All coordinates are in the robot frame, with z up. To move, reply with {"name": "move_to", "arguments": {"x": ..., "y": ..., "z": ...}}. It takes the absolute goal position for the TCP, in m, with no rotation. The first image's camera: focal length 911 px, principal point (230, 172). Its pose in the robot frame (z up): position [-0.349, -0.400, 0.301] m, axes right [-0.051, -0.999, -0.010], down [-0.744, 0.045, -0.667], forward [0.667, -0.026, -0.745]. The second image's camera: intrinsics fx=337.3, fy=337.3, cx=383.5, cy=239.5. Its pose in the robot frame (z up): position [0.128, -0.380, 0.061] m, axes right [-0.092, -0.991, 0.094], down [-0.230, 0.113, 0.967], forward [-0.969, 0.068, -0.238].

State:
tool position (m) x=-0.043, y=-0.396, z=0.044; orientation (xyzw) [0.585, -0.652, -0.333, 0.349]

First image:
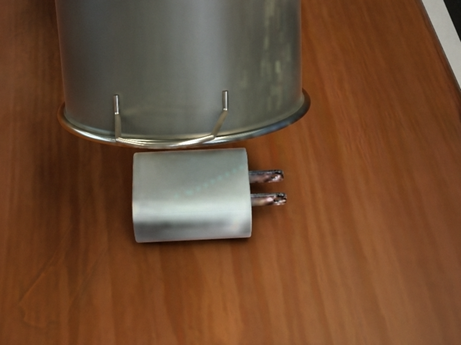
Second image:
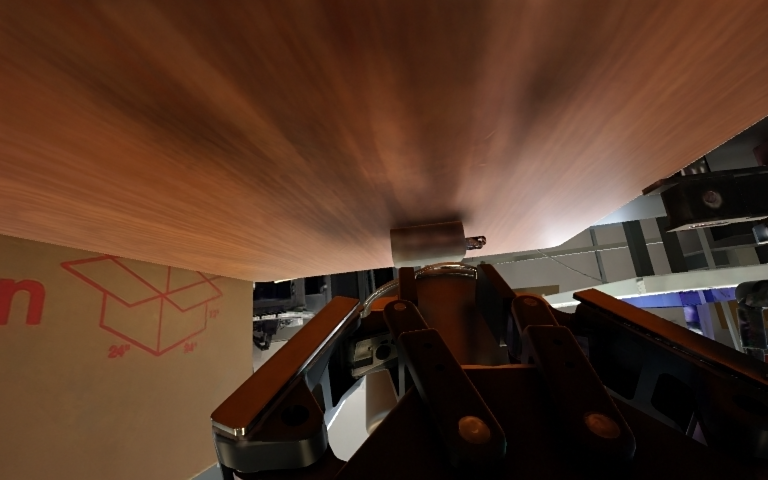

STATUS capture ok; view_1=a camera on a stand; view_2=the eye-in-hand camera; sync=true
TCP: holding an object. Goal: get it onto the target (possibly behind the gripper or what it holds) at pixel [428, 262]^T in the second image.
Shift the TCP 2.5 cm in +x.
{"name": "move_to", "arguments": {"x": -0.018, "y": -0.396, "z": 0.044}}
